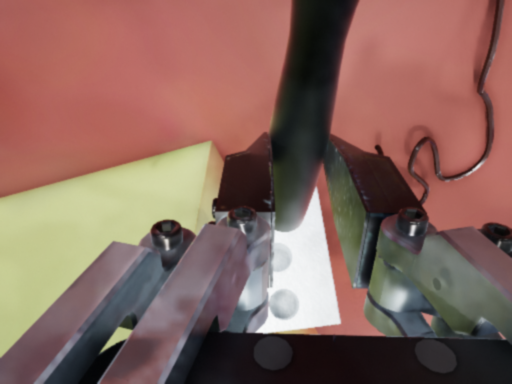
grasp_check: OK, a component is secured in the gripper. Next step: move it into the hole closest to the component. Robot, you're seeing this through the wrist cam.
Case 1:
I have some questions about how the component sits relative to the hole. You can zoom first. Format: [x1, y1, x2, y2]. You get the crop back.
[190, 100, 370, 280]
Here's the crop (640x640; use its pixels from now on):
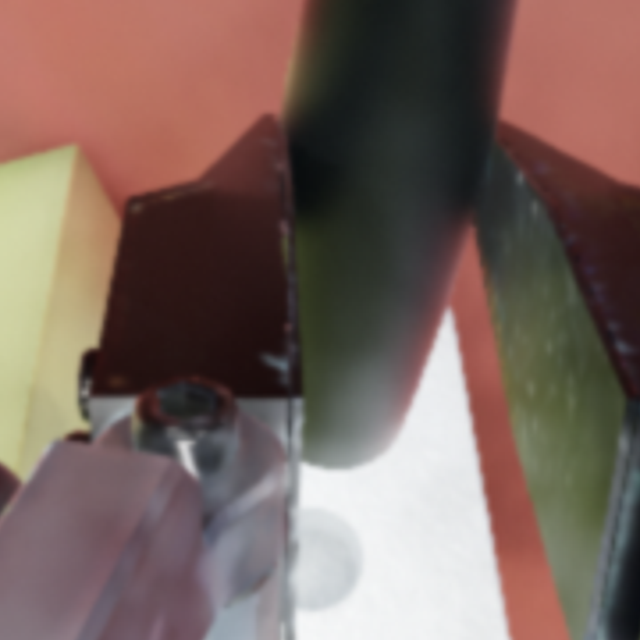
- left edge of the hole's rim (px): (259, 558)
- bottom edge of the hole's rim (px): (312, 611)
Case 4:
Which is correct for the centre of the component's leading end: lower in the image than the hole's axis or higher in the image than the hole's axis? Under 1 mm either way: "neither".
higher
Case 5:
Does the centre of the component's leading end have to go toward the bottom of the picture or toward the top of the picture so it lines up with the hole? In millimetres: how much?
7.9 mm down
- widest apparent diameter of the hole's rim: 105 px
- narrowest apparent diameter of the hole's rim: 103 px
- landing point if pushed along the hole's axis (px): (320, 520)
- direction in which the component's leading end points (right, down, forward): [0.00, 0.41, 0.91]
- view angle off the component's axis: 22°
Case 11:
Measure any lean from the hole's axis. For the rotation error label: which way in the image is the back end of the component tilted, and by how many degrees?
Right, 2°
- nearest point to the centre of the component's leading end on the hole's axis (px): (320, 461)
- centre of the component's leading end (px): (334, 403)
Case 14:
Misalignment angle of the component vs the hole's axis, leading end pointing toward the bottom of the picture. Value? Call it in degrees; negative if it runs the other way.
8
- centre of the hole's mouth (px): (311, 558)
